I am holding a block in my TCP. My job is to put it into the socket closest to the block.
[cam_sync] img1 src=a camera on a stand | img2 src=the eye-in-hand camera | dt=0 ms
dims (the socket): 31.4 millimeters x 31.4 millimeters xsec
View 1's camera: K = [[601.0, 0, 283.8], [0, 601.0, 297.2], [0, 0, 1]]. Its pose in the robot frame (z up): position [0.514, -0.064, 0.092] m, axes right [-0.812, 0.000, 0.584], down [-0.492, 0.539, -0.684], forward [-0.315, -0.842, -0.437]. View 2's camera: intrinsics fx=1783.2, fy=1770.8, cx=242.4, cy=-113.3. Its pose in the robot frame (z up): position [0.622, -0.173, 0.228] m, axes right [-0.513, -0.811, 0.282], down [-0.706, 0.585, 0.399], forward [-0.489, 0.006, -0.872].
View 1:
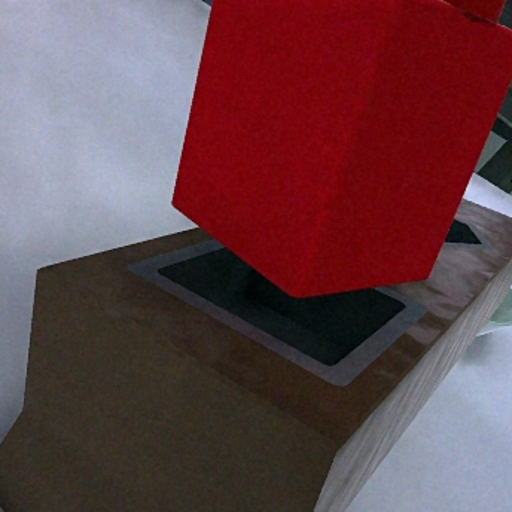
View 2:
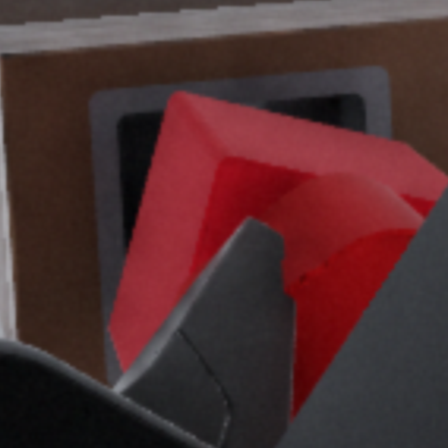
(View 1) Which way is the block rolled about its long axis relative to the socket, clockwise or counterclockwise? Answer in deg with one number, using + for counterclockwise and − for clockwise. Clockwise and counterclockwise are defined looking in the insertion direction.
-18
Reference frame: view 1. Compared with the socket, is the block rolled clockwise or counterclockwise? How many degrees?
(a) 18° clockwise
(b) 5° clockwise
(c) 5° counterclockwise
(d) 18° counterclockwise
a
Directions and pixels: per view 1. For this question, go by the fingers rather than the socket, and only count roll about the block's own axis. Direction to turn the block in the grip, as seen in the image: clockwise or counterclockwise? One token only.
clockwise
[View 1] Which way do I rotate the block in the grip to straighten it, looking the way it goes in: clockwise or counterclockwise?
clockwise
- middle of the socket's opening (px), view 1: (290, 289)
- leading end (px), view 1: (301, 242)
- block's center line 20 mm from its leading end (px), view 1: (340, 116)
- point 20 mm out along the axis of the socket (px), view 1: (326, 172)
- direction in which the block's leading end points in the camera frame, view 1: [-0.27, 0.87, 0.42]
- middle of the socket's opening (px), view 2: (249, 226)
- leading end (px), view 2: (260, 238)
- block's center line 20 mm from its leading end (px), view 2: (295, 286)
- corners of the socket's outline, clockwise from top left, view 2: (116, 114), (364, 92), (377, 334), (132, 362)
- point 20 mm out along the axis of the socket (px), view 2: (280, 270)
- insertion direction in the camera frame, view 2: [-0.17, -0.06, 0.98]
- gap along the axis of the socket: 8.2 mm
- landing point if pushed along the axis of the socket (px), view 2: (248, 222)
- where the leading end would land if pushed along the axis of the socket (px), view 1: (287, 287)
